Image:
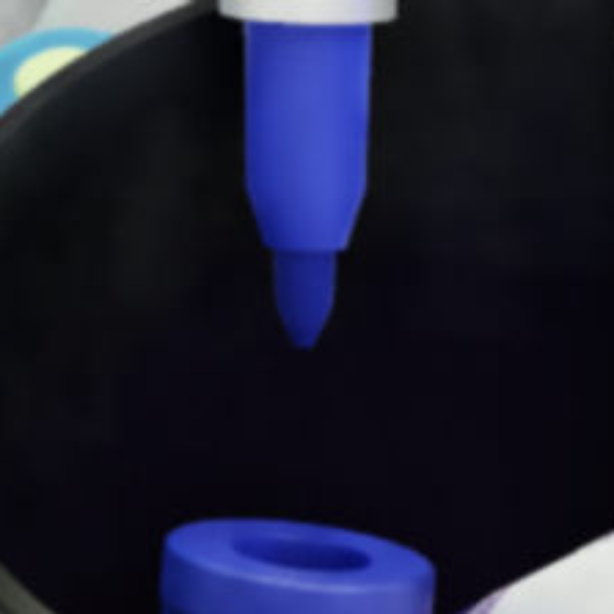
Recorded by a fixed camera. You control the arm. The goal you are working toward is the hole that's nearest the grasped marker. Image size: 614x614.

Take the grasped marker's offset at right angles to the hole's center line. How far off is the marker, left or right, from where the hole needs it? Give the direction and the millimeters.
1 mm left
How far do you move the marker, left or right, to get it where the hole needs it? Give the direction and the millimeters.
1 mm right
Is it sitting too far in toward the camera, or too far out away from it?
Too far in toward the camera
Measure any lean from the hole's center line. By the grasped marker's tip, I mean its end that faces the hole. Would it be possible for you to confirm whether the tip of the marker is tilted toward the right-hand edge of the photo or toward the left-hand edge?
It is tilted toward the right-hand edge.
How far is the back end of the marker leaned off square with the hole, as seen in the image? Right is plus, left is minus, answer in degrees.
-5°
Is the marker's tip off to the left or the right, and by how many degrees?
The right, 5°
